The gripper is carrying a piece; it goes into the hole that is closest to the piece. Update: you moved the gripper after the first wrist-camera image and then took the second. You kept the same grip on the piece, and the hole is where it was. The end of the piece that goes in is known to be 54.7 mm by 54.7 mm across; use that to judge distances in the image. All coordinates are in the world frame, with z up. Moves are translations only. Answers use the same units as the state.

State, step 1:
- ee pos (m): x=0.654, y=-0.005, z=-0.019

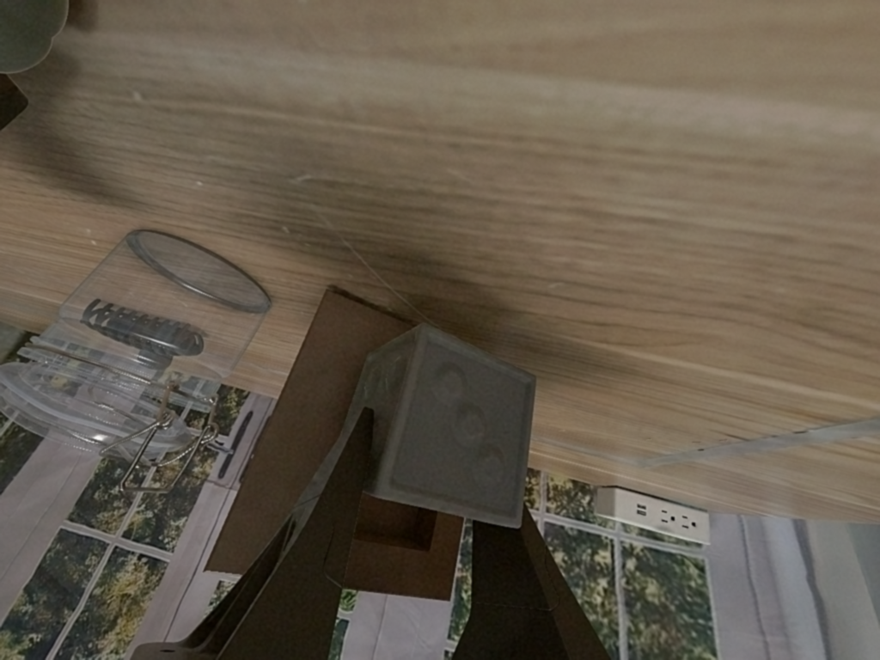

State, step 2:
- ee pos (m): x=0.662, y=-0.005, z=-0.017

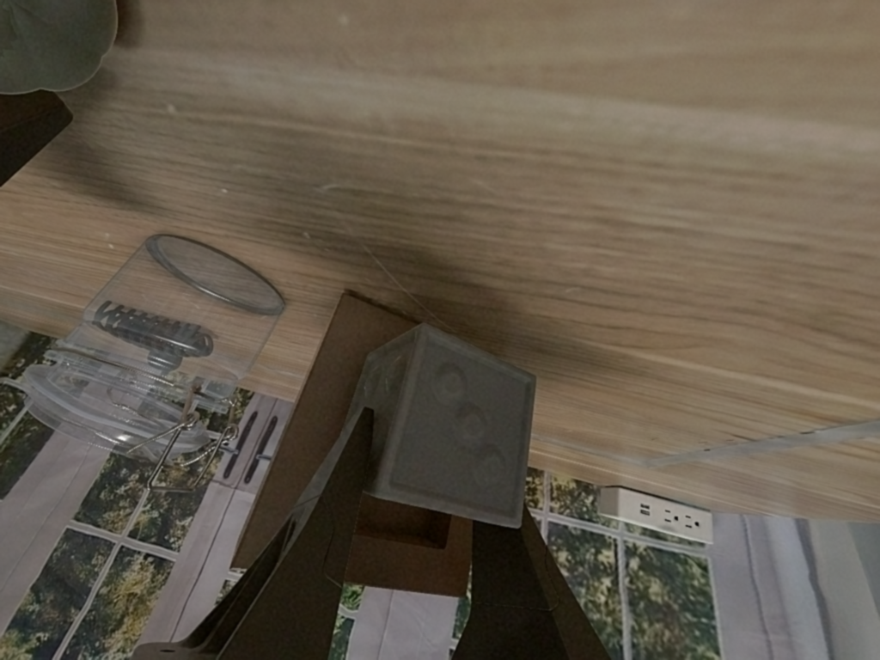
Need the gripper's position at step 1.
x=0.654, y=-0.005, z=-0.019
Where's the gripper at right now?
x=0.662, y=-0.005, z=-0.017
